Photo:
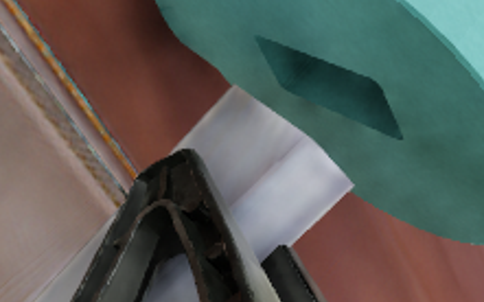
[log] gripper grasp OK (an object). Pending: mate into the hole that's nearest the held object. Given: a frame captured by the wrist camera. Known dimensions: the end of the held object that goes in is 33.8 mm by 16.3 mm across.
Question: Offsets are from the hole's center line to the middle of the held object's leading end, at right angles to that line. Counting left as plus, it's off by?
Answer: -0.9 mm

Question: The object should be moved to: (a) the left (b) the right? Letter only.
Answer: a

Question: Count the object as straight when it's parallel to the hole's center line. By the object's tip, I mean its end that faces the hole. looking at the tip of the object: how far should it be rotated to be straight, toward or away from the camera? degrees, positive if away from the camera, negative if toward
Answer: +13°

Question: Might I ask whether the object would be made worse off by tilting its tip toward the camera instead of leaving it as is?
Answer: Yes

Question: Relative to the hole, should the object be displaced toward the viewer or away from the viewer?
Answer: Toward the viewer
